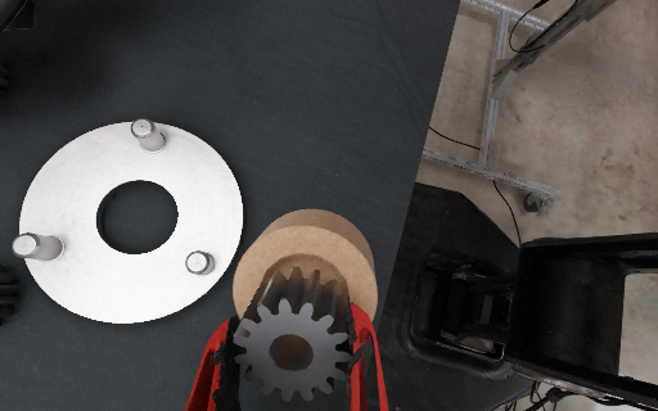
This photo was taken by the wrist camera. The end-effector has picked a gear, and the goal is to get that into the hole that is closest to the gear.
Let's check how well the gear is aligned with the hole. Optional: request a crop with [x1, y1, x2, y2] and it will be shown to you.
[190, 190, 400, 400]
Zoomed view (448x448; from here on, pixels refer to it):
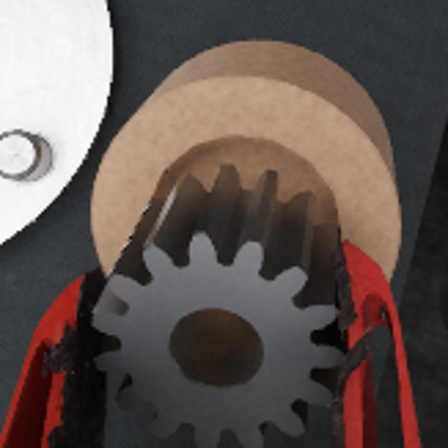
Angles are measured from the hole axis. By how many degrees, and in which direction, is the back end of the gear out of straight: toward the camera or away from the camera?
3°, away from the camera
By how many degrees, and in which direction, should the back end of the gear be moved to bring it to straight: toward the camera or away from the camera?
3°, toward the camera
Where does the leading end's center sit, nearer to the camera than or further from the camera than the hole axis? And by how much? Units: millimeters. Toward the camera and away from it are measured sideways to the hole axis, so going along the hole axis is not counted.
Nearer, 4.5 mm
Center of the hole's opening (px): [243, 227]
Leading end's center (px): [239, 262]
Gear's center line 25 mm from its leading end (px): [216, 347]
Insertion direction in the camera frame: [0.07, -0.21, 0.97]
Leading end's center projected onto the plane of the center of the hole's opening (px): [254, 211]
